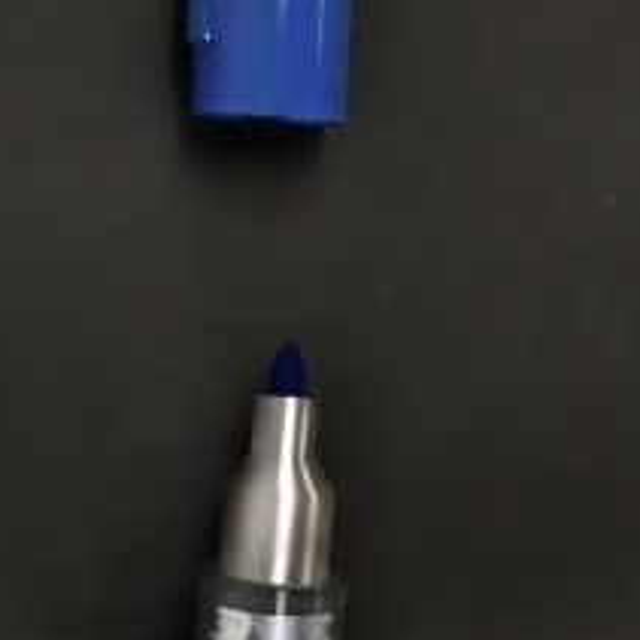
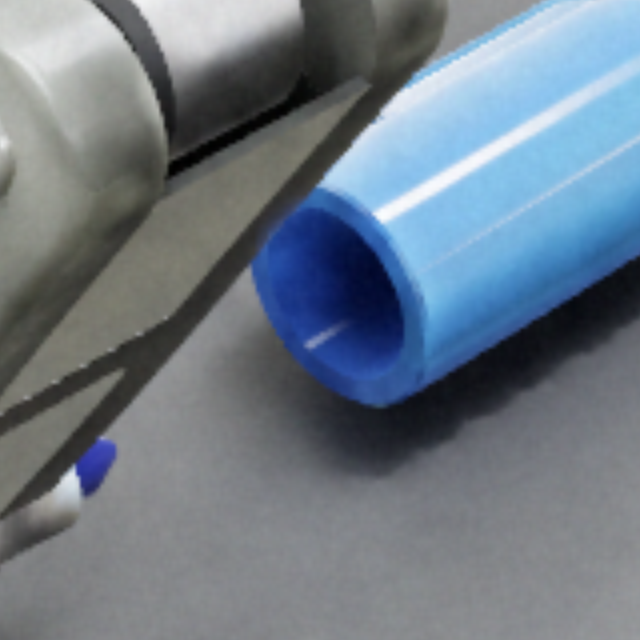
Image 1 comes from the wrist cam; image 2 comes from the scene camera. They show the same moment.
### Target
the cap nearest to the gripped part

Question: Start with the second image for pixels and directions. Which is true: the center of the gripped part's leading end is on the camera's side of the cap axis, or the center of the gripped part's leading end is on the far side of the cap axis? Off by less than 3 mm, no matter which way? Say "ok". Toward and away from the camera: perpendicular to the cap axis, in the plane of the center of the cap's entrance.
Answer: Camera's side
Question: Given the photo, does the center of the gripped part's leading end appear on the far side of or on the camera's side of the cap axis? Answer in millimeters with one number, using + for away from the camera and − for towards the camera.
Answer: -4.3
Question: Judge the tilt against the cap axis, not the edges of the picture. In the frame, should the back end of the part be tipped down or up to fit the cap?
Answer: down
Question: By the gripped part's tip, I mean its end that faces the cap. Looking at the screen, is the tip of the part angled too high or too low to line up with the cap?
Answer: Too low
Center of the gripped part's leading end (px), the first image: (290, 341)
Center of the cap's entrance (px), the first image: (267, 120)
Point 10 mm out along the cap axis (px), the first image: (262, 205)
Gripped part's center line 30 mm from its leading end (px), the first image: (271, 592)
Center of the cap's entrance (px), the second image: (335, 293)
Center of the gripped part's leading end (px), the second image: (112, 448)
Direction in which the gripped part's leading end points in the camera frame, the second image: [0.74, -0.33, 0.59]
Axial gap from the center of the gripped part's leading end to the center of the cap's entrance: 25.5 mm
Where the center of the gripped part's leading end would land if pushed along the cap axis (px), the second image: (375, 290)
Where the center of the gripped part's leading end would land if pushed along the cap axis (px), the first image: (304, 122)
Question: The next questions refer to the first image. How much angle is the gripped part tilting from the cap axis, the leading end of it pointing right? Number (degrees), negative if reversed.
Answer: -0.3
